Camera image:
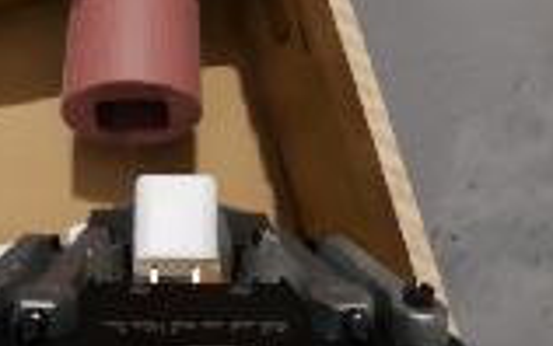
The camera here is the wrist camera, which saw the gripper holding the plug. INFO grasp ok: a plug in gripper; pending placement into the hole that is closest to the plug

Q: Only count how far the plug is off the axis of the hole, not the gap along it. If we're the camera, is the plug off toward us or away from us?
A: toward us

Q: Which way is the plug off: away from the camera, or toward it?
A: toward

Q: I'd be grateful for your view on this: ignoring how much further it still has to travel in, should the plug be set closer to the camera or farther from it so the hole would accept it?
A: farther

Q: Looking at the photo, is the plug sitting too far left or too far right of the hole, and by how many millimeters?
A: Too far right, 15.6 mm
